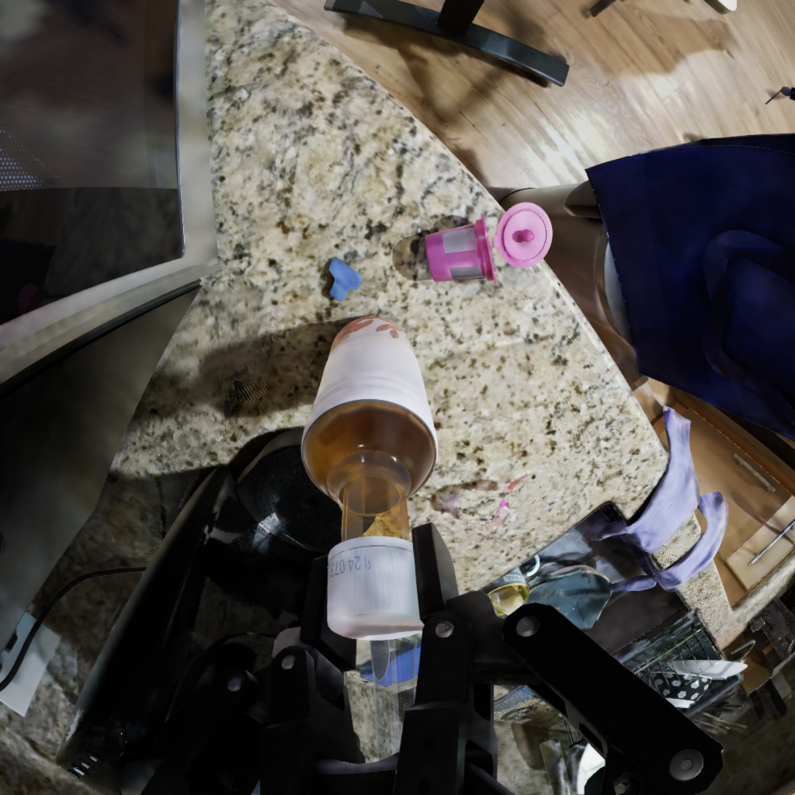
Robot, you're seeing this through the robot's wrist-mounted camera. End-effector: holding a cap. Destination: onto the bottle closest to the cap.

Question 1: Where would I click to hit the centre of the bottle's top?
(375, 538)

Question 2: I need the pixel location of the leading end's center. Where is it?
(375, 557)

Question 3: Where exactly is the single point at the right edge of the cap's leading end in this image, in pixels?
(422, 555)

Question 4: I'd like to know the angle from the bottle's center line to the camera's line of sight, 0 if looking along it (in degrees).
46°

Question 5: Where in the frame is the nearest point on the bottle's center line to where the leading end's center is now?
(375, 567)

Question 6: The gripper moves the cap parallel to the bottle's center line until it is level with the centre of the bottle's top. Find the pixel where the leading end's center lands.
(374, 529)

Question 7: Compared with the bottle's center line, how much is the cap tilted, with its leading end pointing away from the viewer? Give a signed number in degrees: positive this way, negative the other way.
-15

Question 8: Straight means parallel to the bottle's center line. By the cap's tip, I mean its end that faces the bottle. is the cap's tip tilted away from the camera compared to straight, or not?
no

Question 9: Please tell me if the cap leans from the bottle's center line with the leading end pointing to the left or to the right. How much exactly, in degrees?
left, 1°

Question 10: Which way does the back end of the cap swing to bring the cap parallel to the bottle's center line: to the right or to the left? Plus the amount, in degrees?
left, 1°

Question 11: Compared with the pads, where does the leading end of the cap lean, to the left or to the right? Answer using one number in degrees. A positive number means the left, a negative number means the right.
-4

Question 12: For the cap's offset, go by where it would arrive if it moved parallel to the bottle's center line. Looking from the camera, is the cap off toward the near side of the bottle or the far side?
Near side

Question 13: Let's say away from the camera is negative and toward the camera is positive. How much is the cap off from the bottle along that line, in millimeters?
+5 mm
